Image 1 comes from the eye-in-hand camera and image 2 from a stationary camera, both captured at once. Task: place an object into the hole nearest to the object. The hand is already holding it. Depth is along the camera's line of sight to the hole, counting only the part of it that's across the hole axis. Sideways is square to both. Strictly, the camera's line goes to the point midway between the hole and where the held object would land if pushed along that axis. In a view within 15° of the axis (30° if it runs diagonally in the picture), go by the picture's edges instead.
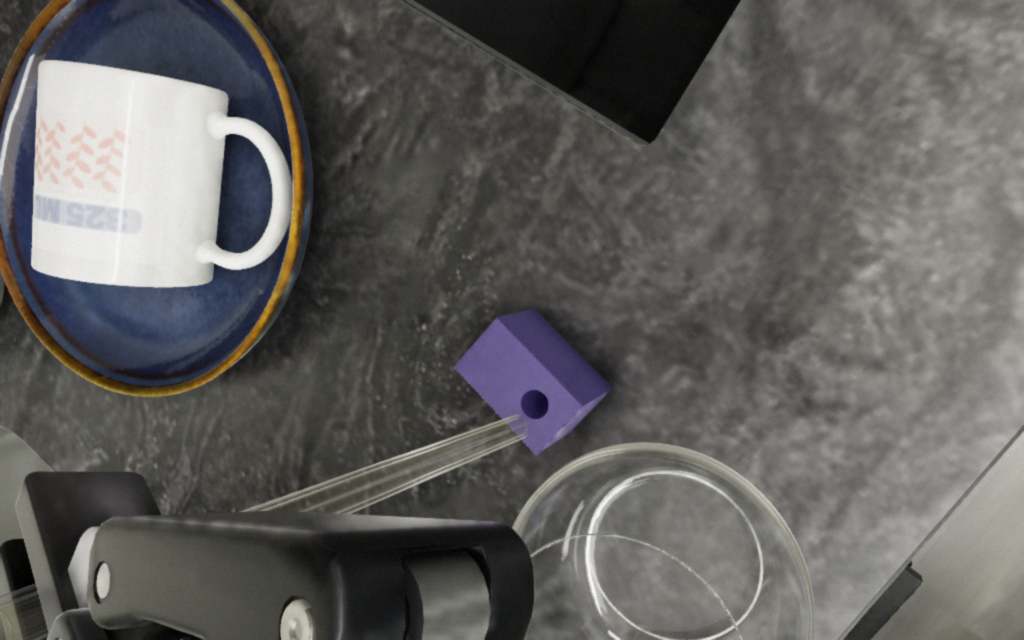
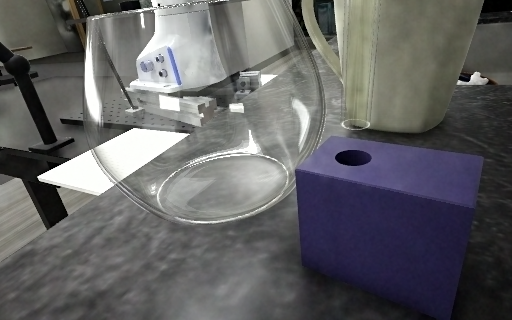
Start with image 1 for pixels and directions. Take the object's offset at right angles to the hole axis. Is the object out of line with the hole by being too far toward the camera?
No
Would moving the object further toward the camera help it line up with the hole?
Yes
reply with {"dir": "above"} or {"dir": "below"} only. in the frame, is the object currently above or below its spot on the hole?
{"dir": "below"}
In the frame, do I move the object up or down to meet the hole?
up
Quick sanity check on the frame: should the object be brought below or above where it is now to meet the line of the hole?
Above
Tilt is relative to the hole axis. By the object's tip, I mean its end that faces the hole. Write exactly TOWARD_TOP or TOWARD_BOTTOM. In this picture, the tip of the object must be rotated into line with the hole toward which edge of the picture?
TOWARD_TOP
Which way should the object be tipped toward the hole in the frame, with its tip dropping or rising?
rising
